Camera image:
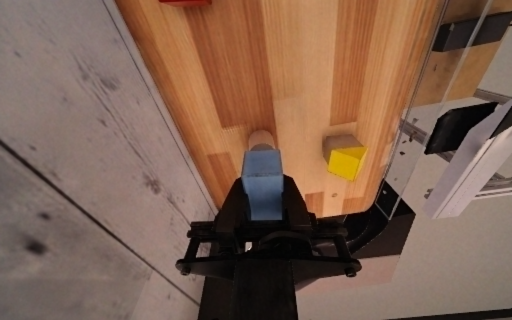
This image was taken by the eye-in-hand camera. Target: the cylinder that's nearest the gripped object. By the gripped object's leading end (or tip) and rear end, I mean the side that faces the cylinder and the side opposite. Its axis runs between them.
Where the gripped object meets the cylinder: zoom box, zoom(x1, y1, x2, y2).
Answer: zoom(220, 110, 330, 220)
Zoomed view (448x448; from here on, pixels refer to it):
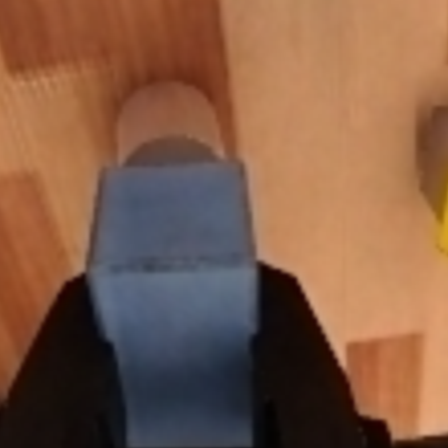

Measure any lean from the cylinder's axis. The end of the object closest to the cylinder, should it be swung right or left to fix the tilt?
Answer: It should be swung left.

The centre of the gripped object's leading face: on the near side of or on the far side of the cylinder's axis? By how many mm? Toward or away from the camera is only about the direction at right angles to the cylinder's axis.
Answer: 0 mm

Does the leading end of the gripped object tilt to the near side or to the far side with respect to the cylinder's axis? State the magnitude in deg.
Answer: 2° to the near side

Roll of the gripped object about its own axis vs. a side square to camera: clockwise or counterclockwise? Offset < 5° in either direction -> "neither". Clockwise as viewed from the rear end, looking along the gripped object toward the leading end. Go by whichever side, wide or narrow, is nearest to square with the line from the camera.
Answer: neither

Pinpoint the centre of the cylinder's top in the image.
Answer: (173, 183)

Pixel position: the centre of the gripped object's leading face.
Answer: (182, 274)

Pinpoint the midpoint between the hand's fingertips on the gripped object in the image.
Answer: (182, 300)

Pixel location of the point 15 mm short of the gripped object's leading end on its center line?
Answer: (182, 326)

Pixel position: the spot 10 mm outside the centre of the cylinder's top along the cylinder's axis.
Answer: (175, 206)

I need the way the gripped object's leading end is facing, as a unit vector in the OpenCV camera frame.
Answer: [0.04, -0.62, 0.78]

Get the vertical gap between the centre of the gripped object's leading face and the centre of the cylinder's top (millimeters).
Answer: 35

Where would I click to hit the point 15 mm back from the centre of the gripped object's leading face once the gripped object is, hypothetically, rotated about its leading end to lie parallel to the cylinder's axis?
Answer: (187, 324)

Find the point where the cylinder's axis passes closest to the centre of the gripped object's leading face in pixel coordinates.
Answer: (183, 274)

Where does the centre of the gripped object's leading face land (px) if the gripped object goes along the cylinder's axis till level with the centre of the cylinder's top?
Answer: (172, 182)
